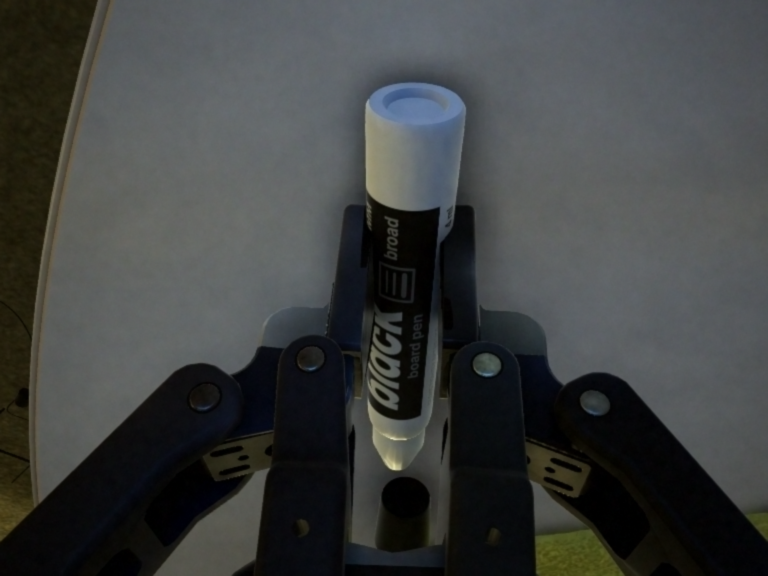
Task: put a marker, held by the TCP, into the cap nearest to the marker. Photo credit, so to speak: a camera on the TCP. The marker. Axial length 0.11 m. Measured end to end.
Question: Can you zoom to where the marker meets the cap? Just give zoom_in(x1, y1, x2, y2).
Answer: zoom_in(250, 280, 510, 540)
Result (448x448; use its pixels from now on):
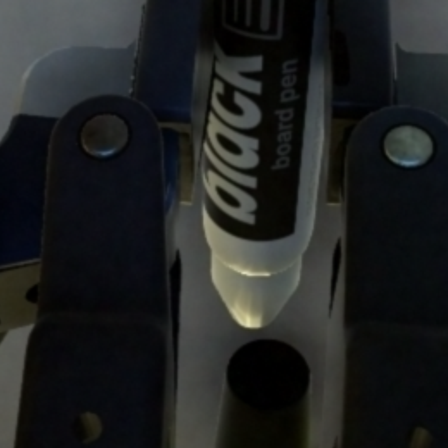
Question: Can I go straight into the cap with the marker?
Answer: Not yet. Swing the marker's tail end 2 deg to the far side, pivoting on its leading end. Shift the marker 3 mm right. Then guide it straight in.
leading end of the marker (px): [253, 307]
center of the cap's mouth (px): [268, 374]
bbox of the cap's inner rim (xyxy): [227, 339, 309, 411]
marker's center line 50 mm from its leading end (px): [264, 95]
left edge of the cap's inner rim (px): [227, 370]
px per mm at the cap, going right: 5.6
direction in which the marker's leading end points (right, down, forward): [-0.02, 0.76, 0.65]
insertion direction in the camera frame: [-0.03, 0.78, 0.62]
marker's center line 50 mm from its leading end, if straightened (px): [269, 85]
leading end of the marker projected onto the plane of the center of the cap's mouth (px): [249, 375]
